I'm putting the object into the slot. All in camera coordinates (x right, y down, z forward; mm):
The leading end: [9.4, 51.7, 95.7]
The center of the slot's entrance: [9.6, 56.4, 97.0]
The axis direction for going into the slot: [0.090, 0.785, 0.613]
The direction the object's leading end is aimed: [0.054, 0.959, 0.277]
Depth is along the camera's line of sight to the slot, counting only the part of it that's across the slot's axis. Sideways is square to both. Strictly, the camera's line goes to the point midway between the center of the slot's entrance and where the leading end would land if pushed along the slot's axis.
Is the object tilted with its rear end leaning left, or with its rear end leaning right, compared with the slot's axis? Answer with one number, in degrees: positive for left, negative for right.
-2

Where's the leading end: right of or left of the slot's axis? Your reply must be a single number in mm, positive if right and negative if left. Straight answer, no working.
0.2

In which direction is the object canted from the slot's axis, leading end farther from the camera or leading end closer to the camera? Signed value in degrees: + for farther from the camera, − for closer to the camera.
-22

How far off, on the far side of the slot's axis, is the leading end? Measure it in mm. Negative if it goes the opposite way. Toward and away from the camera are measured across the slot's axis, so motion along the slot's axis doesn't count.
1.9
